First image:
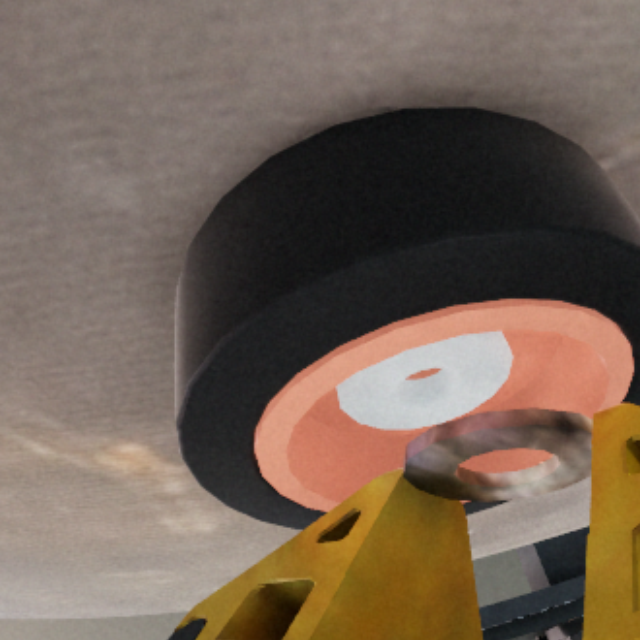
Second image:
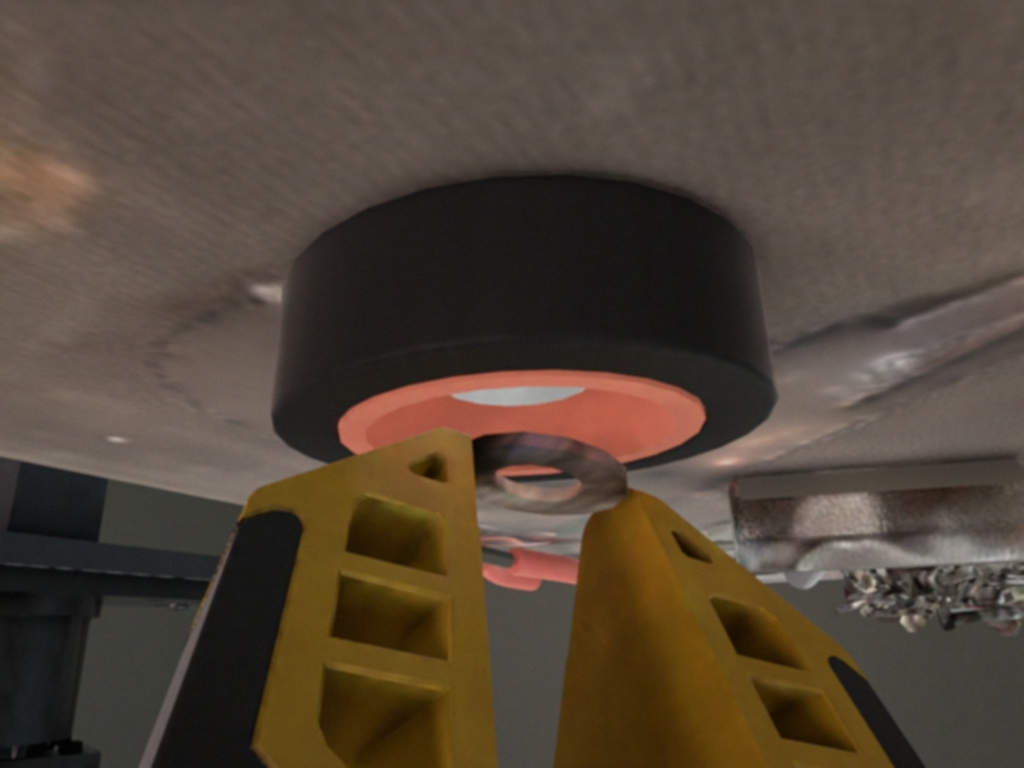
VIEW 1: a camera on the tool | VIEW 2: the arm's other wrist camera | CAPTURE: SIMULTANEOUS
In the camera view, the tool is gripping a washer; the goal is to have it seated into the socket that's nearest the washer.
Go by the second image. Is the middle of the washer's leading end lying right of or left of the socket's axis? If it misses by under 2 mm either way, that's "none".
Right

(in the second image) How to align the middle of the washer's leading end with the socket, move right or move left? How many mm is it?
Left, 3 mm

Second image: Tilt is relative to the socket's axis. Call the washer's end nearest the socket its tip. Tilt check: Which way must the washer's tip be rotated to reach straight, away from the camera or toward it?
The tip must be rotated 11° toward the camera.

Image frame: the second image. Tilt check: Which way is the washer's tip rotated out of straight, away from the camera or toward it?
The tip is rotated 11° away from the camera.

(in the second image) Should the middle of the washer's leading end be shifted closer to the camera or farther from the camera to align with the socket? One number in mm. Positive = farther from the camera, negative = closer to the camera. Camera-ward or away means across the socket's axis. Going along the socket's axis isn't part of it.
-5

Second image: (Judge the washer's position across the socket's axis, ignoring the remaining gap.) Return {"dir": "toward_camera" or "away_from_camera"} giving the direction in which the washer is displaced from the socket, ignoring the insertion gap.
{"dir": "away_from_camera"}

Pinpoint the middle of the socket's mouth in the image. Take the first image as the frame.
(453, 438)

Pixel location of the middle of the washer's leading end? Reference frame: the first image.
(505, 454)

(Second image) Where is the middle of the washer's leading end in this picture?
(539, 471)

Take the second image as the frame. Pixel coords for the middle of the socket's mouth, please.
(517, 436)

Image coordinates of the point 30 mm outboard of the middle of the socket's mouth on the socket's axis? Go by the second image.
(523, 658)

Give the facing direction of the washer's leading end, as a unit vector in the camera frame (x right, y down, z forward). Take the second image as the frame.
[0.13, -0.86, 0.49]

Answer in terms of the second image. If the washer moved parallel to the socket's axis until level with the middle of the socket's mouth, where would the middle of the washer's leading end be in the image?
(538, 444)

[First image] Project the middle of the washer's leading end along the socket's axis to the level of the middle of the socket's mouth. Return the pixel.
(495, 427)
